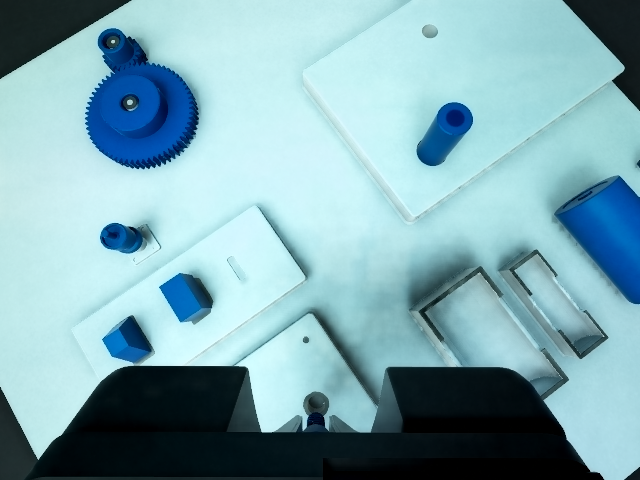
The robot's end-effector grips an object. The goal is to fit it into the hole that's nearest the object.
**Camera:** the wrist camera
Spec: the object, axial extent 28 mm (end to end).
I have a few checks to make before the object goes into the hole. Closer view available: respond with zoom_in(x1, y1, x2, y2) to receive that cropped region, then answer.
zoom_in(260, 340, 360, 440)
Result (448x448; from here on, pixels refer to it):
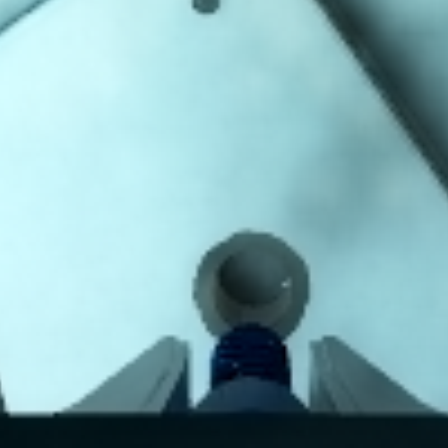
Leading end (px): (250, 363)
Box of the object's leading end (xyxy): [209, 321, 290, 405]
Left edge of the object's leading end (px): (209, 359)
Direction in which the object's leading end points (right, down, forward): [0.00, 0.12, 0.99]
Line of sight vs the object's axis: 20°
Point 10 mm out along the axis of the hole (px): (249, 317)
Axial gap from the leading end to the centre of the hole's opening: 12.3 mm
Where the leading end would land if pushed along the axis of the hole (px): (253, 327)
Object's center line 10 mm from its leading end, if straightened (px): (247, 397)

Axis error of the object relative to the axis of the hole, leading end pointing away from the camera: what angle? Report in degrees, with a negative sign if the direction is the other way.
-3

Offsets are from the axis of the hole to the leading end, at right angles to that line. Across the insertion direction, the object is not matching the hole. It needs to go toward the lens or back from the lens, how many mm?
Toward the lens, 3.8 mm.

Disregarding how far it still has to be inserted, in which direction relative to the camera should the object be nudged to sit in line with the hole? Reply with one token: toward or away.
toward

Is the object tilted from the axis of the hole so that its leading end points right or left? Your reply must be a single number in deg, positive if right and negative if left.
-1

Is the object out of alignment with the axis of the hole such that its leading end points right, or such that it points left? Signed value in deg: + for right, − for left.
-1
